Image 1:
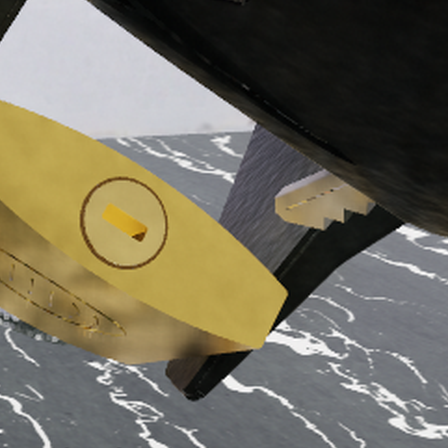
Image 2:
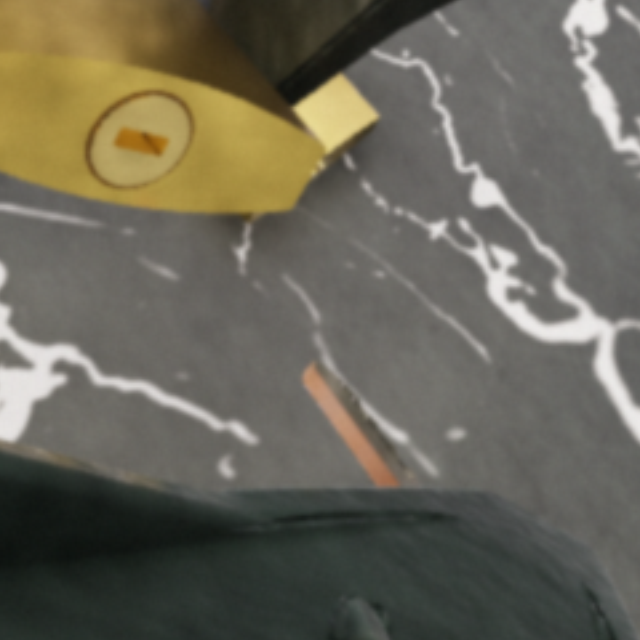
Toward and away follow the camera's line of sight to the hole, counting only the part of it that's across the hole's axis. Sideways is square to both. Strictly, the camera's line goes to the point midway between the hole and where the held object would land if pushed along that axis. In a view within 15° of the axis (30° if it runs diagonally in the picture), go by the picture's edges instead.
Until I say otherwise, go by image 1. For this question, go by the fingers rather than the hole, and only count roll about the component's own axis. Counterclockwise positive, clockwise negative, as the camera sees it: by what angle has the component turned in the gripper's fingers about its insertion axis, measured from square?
-10°
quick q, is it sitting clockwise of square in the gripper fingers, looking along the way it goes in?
yes
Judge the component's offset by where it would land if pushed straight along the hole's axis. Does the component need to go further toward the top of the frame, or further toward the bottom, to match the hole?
Further toward the top
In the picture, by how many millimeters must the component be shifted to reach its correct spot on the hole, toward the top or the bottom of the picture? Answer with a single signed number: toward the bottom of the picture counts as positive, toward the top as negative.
-4.4 mm
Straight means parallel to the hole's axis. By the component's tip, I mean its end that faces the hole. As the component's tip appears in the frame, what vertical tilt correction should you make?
Tip tilted up
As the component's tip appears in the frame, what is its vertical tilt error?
Tip tilted down
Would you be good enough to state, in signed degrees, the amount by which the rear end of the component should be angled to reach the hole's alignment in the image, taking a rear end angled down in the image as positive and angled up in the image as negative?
+2°
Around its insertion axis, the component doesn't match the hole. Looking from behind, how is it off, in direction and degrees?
Clockwise by 11°
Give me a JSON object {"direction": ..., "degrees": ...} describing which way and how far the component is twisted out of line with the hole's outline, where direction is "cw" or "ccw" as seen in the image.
{"direction": "cw", "degrees": 11}
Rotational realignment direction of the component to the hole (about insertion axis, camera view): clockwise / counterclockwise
counterclockwise
